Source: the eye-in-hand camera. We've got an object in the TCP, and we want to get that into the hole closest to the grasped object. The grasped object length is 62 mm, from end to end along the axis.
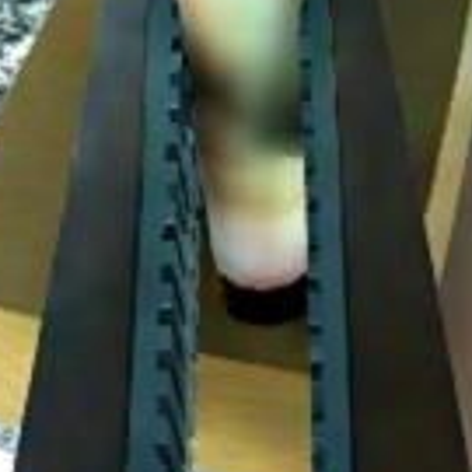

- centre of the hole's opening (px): (268, 274)
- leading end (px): (265, 254)
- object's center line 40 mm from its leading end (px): (242, 25)
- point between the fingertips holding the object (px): (246, 58)
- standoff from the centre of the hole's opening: 0 mm
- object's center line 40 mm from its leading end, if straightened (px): (235, 45)
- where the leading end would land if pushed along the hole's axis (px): (265, 255)
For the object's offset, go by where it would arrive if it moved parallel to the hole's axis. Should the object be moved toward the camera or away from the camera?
toward the camera
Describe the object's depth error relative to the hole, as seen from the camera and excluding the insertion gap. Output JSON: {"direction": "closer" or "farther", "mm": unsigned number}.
{"direction": "farther", "mm": 3}
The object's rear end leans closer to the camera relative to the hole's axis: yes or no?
no
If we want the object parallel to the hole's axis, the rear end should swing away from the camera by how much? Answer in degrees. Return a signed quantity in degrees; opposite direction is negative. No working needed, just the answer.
-3.8
